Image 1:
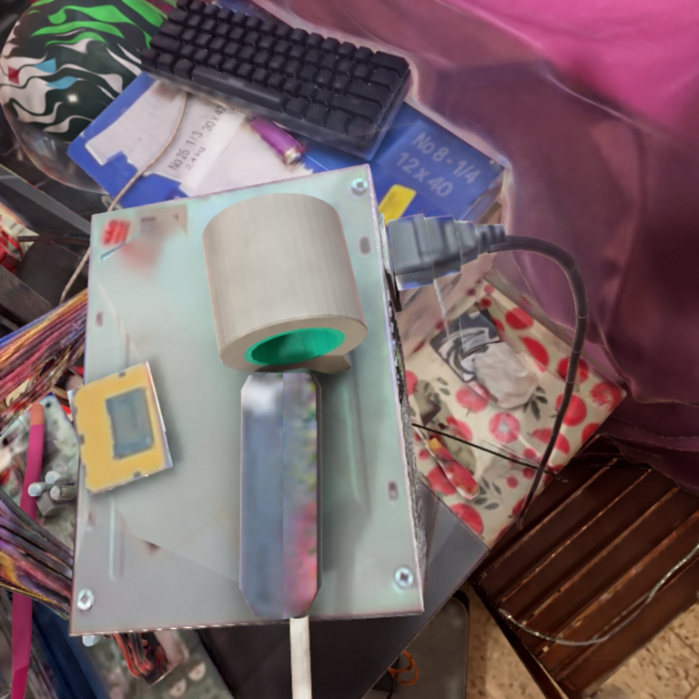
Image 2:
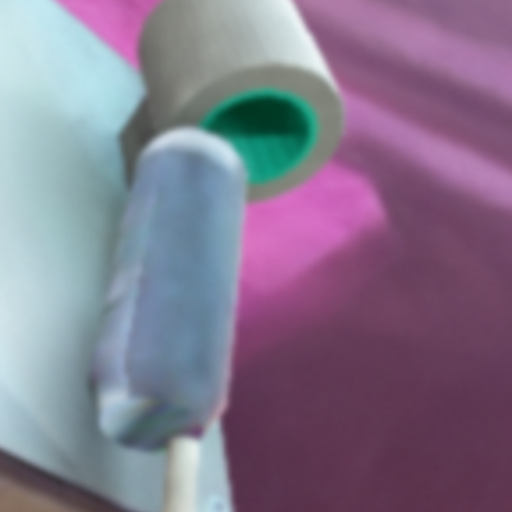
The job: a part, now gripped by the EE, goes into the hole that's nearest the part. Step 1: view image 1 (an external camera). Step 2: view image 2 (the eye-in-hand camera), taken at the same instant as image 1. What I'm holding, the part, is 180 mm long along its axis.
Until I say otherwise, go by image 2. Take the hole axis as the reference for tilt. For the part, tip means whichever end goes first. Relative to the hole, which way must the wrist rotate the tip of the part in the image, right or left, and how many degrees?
Left, 14 degrees
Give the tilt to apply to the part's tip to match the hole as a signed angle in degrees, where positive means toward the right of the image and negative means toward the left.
-14°
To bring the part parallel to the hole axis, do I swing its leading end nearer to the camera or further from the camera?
Nearer
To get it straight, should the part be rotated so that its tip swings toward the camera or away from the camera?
Toward the camera
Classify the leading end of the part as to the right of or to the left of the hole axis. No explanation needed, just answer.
Left
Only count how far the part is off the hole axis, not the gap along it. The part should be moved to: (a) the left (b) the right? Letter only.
b
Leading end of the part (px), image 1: (281, 371)
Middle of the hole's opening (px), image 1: (295, 348)
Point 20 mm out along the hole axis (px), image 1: (310, 423)
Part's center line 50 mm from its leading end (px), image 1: (284, 556)
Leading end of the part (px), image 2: (193, 159)
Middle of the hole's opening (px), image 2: (256, 139)
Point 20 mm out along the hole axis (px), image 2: (282, 209)
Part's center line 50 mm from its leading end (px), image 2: (168, 360)
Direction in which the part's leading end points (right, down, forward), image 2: [0.14, -0.64, 0.76]
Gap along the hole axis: 1.8 mm
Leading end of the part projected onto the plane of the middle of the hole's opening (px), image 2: (191, 153)
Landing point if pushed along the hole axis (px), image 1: (280, 365)
